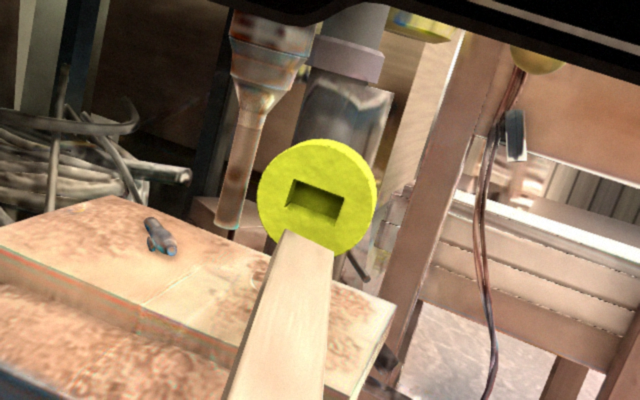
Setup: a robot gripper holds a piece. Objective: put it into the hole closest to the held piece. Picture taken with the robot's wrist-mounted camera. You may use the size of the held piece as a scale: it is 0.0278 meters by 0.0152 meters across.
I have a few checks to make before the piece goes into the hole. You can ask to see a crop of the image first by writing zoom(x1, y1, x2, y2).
zoom(190, 130, 420, 360)
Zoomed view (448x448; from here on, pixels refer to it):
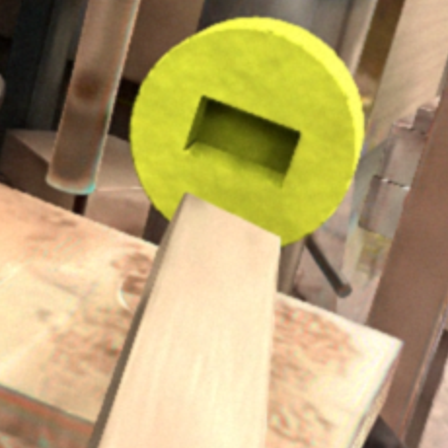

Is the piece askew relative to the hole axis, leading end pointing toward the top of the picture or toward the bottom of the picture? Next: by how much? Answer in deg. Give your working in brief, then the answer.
Leading end at [221, 238]
50 mm back along its center line: [203, 320]
If it were straight, that would be at [177, 304]
The difference has a component of 15.2 px toward the bottom of the picture
At about 4.33 px/mm, that's 15.2 / 4.33 = 3.5 mm
Its tail end leans asin(3.5 / 50) = 4° that way, so its leading end points toward the top of the picture
Answer: up, 4 deg

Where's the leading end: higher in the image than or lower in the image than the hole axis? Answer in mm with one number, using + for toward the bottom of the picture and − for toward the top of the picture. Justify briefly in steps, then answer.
Leading end at [221, 238], hole at [241, 142]
Gap along the axis ≈ 34.3 mm
Pushed straight in, it lands at [243, 204]
Its miss has a component of 61.9 px toward the bottom of the picture
Scale that way ≈ 3.37 px/mm
Offset = 61.9 / 3.37 = 18.4 mm
Answer: 18.4

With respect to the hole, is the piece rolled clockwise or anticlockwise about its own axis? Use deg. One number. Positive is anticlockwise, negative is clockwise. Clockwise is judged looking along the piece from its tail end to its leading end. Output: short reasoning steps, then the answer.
Across its leading end, its midline runs from [173, 215] to [268, 261]
Matched to the hole, that would run from [170, 221] to [271, 255]
So it's rolled about 7° clockwise
Answer: -7

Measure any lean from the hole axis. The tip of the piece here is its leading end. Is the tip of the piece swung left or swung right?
It's swung left.

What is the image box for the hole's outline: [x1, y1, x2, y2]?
[182, 94, 301, 189]

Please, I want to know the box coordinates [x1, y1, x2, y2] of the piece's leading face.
[160, 190, 281, 284]

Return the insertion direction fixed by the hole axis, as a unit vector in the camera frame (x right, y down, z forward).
[0.16, -0.20, 0.97]

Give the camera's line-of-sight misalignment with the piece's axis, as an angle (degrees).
21 deg

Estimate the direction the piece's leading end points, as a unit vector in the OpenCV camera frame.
[0.05, -0.27, 0.96]

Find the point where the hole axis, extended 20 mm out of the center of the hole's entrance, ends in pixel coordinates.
[228, 157]
